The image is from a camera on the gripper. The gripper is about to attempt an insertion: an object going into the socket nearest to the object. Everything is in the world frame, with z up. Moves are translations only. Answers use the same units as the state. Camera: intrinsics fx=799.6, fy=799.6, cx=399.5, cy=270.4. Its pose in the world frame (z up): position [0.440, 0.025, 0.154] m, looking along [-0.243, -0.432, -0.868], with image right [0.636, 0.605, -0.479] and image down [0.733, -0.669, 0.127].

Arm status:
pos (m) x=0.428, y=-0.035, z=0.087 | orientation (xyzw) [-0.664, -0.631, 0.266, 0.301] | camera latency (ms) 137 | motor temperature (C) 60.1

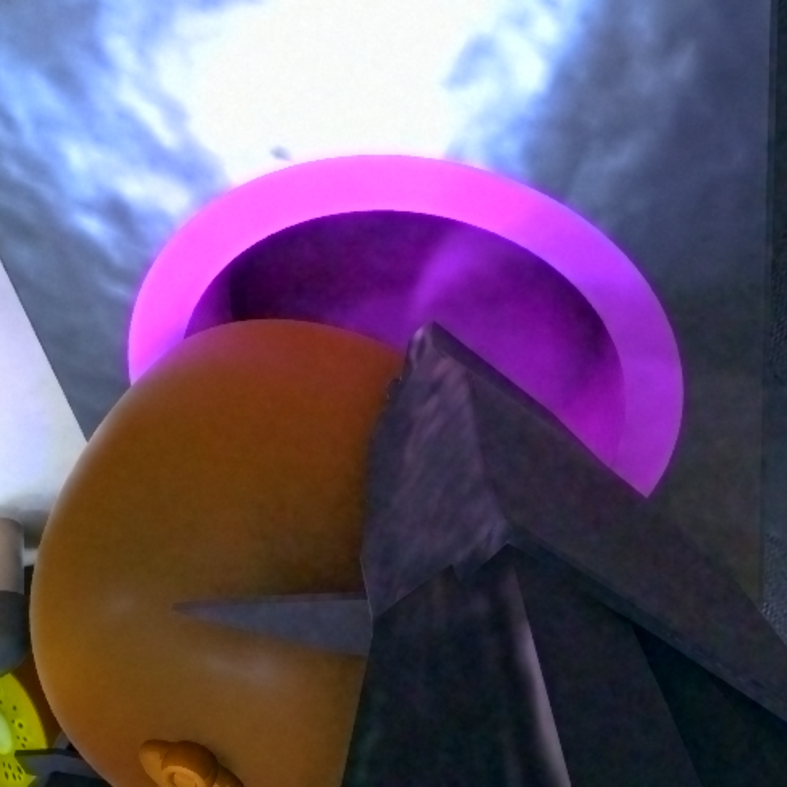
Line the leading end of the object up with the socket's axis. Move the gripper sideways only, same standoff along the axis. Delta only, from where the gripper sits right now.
x=0.002, y=0.011, z=-0.001
